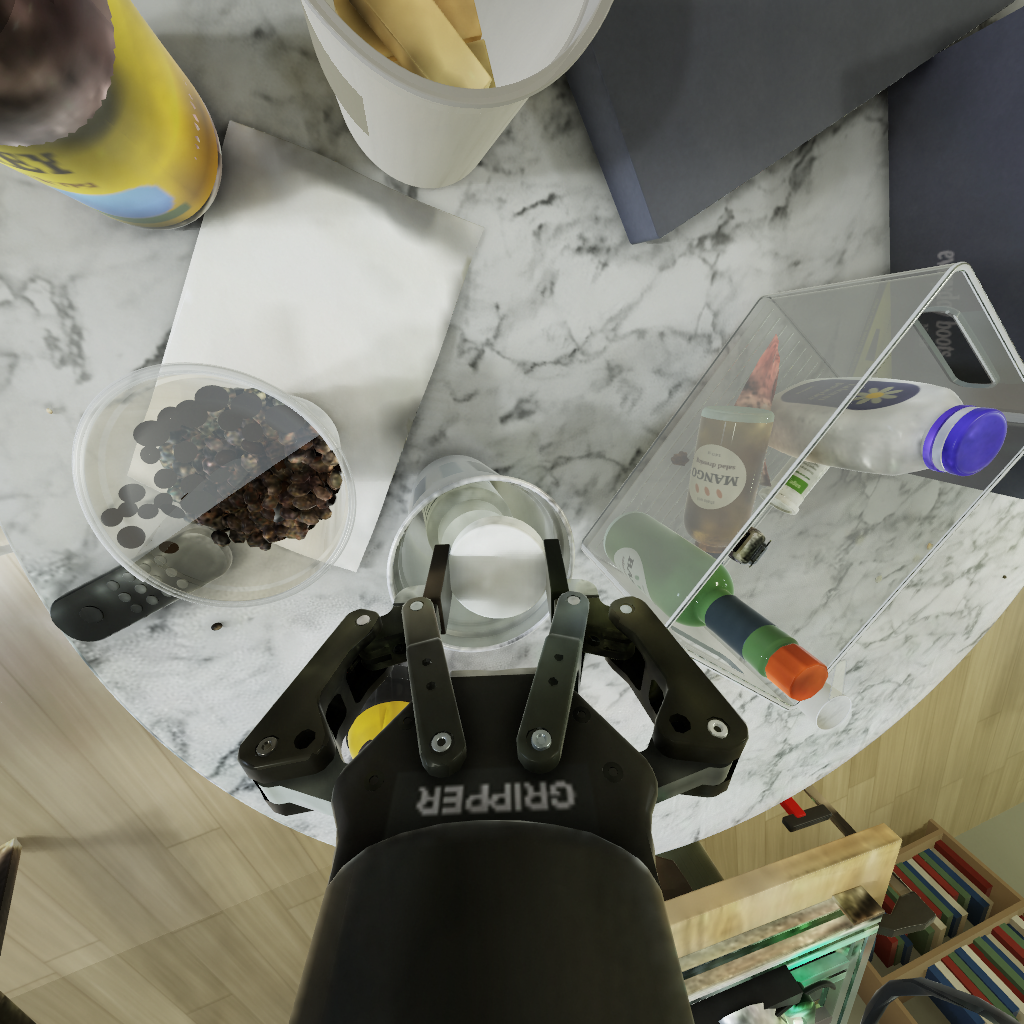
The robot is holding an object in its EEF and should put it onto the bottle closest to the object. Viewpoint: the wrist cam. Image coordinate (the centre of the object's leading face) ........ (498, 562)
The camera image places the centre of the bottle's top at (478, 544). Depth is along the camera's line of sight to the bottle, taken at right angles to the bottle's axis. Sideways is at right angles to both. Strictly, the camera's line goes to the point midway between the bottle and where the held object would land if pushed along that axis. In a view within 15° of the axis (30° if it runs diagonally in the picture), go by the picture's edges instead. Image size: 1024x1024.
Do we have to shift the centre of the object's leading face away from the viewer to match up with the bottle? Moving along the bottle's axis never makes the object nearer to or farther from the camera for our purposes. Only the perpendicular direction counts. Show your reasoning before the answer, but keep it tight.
Leading end at (498, 562), bottle at (478, 544)
Gap along the axis ≈ 33.5 mm
Pushed straight on, it lands at (485, 535)
Its miss has a component of 5.5 px toward the viewer
Scale that way ≈ 1.64 px/mm
Offset = 5.5 / 1.64 = 3.4 mm
So: yes

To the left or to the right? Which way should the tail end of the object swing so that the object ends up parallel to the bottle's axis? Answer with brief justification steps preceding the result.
Leading end at (498, 562)
10 mm back along its center line: (498, 570)
If it were straight, that would be at (503, 571)
The difference has a component of 4.8 px to the left
At about 2.2 px/mm, that's 4.8 / 2.2 = 2.2 mm
Its tail end leans asin(2.2 / 10) = 13° that way, so its leading end points to the right
So: right

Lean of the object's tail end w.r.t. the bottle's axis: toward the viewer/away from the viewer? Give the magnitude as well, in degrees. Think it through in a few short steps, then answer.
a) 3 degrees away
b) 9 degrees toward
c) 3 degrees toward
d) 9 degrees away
Leading end at (498, 562)
10 mm back along its center line: (498, 570)
If it were straight, that would be at (503, 571)
The difference has a component of 2.8 px toward the viewer
At about 1.9 px/mm, that's 2.8 / 1.9 = 1.5 mm
Its tail end leans asin(1.5 / 10) = 9° that way, so its leading end points away from the viewer
So: b

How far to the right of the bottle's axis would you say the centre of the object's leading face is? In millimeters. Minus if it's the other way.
5.6

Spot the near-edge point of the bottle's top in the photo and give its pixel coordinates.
(463, 513)

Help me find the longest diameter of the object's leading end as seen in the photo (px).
98 px

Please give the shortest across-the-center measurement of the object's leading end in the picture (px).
90 px

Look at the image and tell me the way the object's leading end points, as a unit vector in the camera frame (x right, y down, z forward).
[0.01, -0.29, 0.96]

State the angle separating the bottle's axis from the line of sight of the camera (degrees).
26 degrees

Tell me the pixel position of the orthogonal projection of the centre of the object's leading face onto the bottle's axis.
(491, 572)
